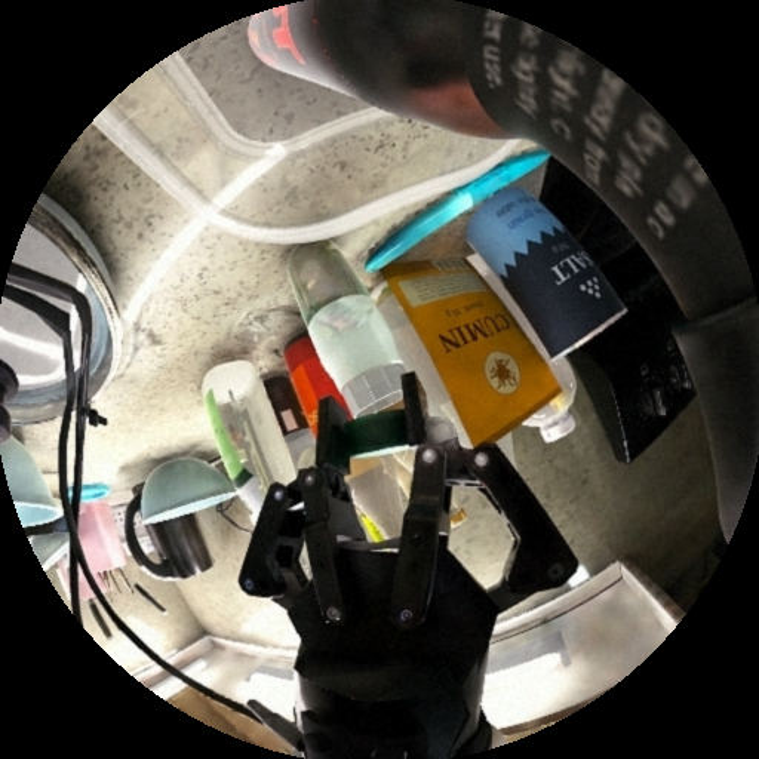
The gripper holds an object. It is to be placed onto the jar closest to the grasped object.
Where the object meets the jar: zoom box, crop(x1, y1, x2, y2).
crop(310, 330, 460, 480)
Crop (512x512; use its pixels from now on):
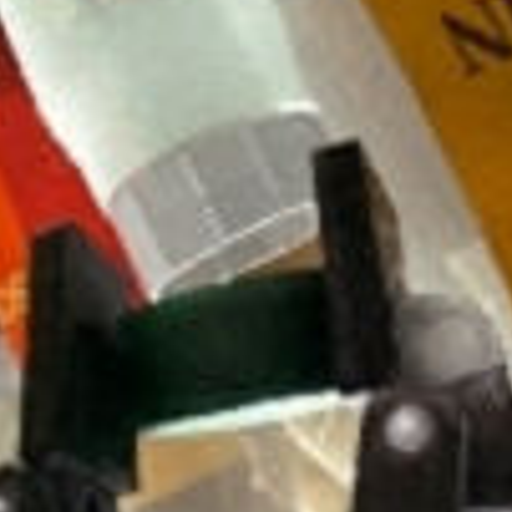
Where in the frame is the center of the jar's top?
(255, 249)
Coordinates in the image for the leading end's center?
(244, 304)
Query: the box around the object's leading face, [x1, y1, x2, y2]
[112, 263, 374, 337]
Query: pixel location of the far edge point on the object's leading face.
(254, 325)
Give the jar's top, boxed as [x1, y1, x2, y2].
[148, 191, 358, 302]
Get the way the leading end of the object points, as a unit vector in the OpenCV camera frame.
[-0.20, -0.92, 0.34]
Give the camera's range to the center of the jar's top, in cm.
13.9 cm
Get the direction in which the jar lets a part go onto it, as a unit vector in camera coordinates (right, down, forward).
[-0.44, -0.86, 0.24]
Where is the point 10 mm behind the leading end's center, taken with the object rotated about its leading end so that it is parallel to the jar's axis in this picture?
(273, 361)
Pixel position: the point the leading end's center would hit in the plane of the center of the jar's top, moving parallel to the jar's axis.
(226, 269)
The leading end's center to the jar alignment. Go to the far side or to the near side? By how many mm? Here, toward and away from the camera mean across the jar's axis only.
Unclear from this view: probably between 8.0 mm to the near side and 13.0 mm to the far side. I'd look again from closer, or from another side.
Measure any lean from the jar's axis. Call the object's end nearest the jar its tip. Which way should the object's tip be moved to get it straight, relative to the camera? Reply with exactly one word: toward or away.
toward
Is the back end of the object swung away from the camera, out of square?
No
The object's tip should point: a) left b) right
a
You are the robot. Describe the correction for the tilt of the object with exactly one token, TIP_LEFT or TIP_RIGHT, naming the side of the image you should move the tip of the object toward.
TIP_LEFT
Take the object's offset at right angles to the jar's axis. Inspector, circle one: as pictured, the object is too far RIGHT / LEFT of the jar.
Left
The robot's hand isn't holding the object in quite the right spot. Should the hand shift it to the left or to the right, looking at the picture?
It should shift it to the right.
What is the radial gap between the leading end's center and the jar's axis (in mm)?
7.5 mm
